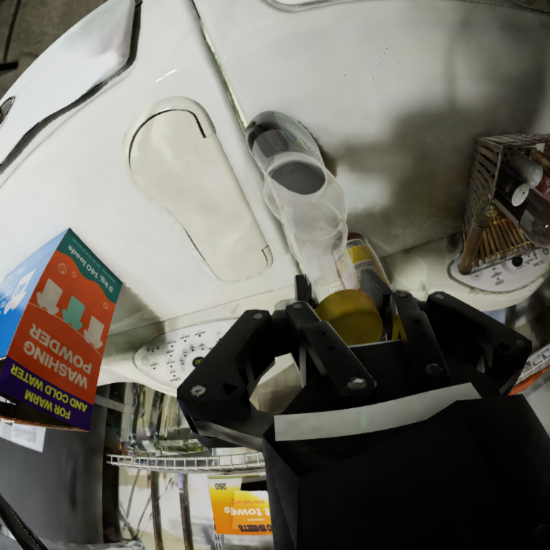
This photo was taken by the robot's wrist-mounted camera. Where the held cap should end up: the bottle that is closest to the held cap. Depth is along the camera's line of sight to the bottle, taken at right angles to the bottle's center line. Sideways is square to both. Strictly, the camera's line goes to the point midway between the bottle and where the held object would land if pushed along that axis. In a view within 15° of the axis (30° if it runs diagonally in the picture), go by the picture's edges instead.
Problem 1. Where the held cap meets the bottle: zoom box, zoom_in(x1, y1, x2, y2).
zoom_in(280, 240, 400, 360)
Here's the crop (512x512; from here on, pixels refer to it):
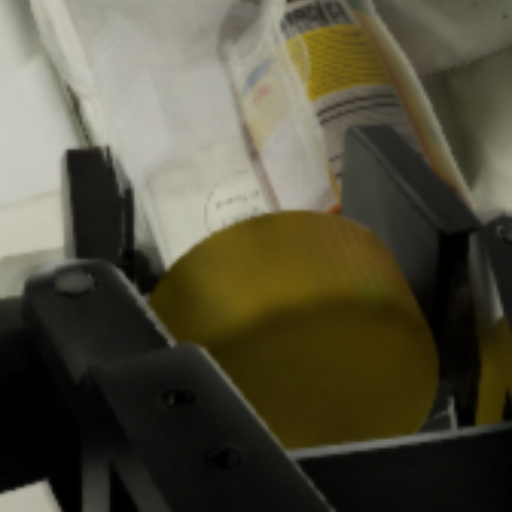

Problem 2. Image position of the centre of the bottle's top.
(229, 190)

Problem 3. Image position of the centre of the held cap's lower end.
(273, 321)

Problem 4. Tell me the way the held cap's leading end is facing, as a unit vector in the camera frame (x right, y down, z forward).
[-0.02, -0.51, 0.86]

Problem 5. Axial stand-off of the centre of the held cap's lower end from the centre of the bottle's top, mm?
17.4 mm

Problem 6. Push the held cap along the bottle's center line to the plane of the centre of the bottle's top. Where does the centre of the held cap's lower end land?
(240, 216)

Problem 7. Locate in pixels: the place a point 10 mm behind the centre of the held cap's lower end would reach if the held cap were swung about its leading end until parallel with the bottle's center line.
(294, 388)

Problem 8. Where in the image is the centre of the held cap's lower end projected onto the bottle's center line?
(263, 298)

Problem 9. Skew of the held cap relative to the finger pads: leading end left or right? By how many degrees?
1° left

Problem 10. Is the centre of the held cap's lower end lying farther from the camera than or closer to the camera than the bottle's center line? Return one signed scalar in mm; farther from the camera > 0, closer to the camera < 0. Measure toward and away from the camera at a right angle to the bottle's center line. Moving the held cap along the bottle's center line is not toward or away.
6.3

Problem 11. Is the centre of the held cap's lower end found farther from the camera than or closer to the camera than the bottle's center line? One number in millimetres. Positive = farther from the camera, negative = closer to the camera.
6.3

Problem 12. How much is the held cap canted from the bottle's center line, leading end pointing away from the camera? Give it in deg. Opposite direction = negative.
18

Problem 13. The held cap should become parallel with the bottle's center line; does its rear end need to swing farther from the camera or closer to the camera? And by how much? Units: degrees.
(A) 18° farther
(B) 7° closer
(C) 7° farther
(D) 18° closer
A
